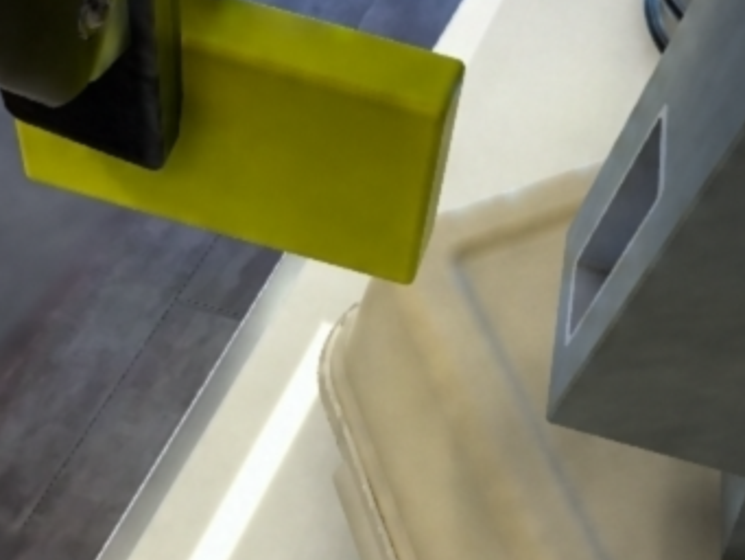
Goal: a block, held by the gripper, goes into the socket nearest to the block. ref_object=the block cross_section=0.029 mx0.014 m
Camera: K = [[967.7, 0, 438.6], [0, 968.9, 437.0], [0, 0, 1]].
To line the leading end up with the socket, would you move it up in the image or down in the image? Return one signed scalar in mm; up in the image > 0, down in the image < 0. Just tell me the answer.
0.1

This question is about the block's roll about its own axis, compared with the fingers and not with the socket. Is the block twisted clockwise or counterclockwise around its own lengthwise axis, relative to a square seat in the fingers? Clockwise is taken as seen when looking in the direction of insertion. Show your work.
Across its leading end, its midline runs from (422, 261) to (457, 84)
Square in the fingers, that would run from (430, 240) to (449, 106)
So it's rolled about 17° counterclockwise
So: counterclockwise

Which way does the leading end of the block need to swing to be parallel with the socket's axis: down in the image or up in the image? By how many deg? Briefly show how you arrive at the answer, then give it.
Leading end at (438, 180)
30 mm back along its center line: (228, 121)
If it were straight, that would be at (222, 113)
The difference has a component of 6.0 px down in the image
At about 7.67 px/mm, that's 6.0 / 7.67 = 0.8 mm
Its rear end leans asin(0.8 / 30) = 2° that way, so its leading end points up in the image
So: down, 2 degrees

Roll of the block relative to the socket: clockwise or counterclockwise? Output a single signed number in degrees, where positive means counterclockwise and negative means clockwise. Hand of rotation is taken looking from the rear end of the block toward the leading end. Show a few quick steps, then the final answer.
Across its leading end, its midline runs from (422, 261) to (457, 84)
Matched to the socket, that would run from (425, 252) to (454, 92)
So it's rolled about 8° counterclockwise
So: 8

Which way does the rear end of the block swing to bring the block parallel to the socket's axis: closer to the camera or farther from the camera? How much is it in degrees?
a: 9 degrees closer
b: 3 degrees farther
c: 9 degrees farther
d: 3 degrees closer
a

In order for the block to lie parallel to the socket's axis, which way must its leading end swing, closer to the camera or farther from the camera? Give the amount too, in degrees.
farther, 9 degrees

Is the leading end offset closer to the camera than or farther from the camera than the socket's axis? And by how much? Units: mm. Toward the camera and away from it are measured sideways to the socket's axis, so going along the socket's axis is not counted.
closer, 4.2 mm
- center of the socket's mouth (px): (612, 233)
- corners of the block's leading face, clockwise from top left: (468, 57), (433, 233), (411, 291), (445, 113)
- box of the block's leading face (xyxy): [411, 57, 468, 291]
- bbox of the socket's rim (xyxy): [568, 112, 661, 340]
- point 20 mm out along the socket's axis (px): (480, 192)
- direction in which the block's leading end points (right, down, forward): [0.96, 0.27, -0.02]
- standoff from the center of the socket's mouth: 26.5 mm
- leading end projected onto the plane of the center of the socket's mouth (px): (618, 236)
